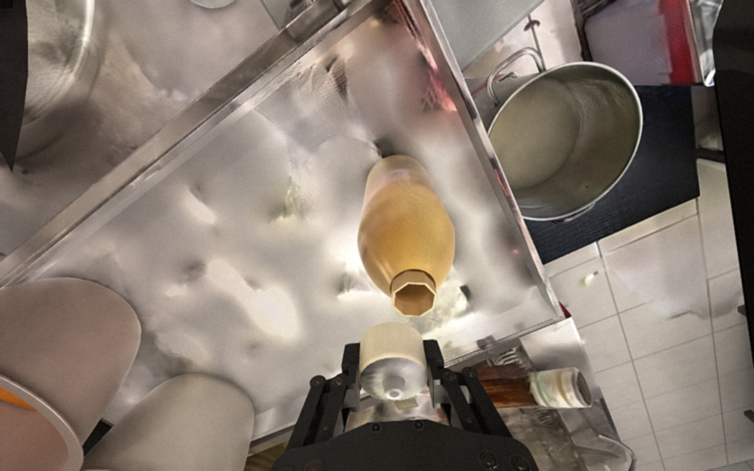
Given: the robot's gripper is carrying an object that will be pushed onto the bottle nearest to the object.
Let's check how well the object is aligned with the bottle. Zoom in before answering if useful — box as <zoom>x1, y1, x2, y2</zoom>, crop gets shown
<zoom>300, 250, 490, 440</zoom>
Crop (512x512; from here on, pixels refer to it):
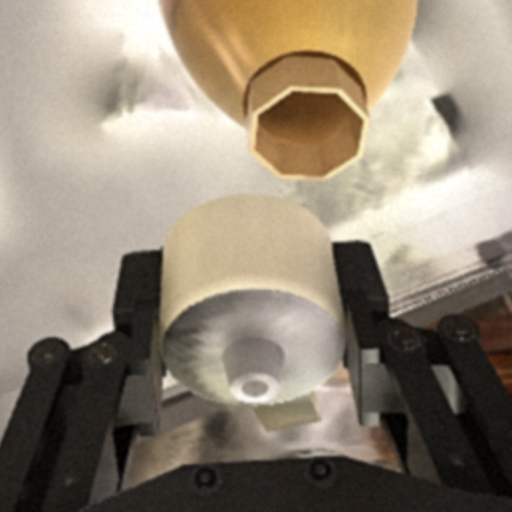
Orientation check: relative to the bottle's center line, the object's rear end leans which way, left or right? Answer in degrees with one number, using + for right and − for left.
0
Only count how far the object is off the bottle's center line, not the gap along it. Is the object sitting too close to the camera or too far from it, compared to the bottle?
Too far
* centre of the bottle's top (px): (308,135)
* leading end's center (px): (247,252)
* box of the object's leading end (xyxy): [162, 188, 332, 309]
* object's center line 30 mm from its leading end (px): (254,383)
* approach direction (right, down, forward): [0.00, -0.44, 0.90]
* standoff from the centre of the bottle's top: 32.1 mm
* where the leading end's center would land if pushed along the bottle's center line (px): (241,153)
